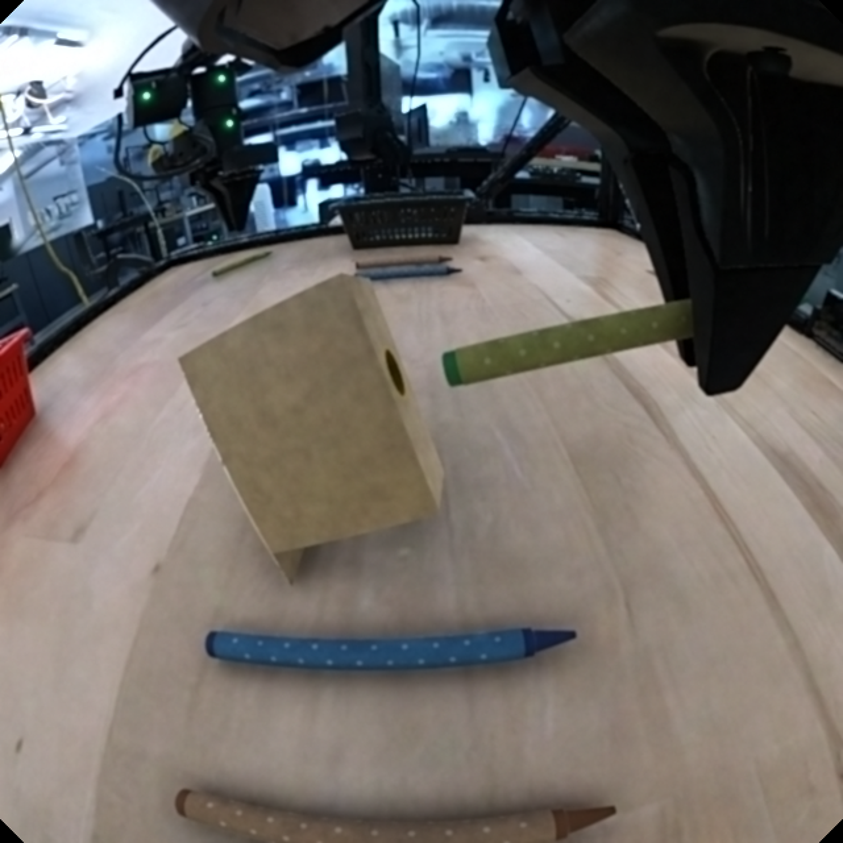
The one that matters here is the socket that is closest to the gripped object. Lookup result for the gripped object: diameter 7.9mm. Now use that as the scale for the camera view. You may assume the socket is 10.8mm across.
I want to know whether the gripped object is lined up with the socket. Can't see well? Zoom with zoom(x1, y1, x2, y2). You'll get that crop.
zoom(310, 260, 560, 510)
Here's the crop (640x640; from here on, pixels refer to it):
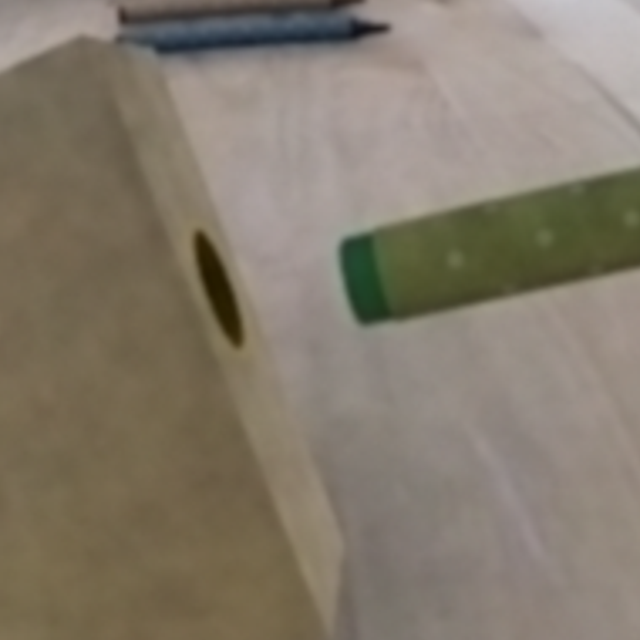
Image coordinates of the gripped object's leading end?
(350, 283)
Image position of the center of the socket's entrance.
(219, 289)
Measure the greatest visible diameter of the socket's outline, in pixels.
128 px
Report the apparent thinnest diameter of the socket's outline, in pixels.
28 px
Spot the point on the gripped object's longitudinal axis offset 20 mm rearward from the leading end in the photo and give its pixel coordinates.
(590, 228)
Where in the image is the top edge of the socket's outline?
(198, 228)
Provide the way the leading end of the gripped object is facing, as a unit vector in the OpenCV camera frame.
[-0.95, 0.21, 0.24]
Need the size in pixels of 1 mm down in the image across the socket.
11.8
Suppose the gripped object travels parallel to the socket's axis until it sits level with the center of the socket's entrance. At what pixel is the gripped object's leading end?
(229, 325)
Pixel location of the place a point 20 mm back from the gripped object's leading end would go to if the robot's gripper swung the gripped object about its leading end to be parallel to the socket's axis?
(582, 205)
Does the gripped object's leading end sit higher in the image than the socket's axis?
no
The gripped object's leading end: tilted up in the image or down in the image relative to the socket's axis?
up
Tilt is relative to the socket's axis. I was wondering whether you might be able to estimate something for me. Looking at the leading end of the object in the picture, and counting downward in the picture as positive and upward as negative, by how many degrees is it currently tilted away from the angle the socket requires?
-5°
